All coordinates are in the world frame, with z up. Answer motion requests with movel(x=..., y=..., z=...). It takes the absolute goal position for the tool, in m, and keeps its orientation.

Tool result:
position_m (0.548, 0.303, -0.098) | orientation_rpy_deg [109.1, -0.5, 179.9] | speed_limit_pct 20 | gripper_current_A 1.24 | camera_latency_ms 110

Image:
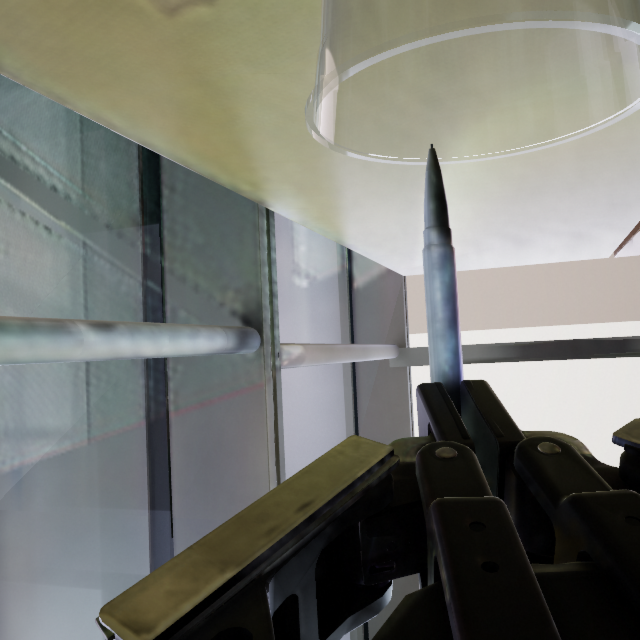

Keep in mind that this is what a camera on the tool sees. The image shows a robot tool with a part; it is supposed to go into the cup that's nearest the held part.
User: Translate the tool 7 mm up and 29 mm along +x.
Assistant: movel(x=0.577, y=0.303, z=-0.091)

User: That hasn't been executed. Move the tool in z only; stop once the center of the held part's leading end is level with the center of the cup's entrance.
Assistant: movel(x=0.548, y=0.303, z=-0.102)

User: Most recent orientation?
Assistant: [109.1, -0.5, 179.9]
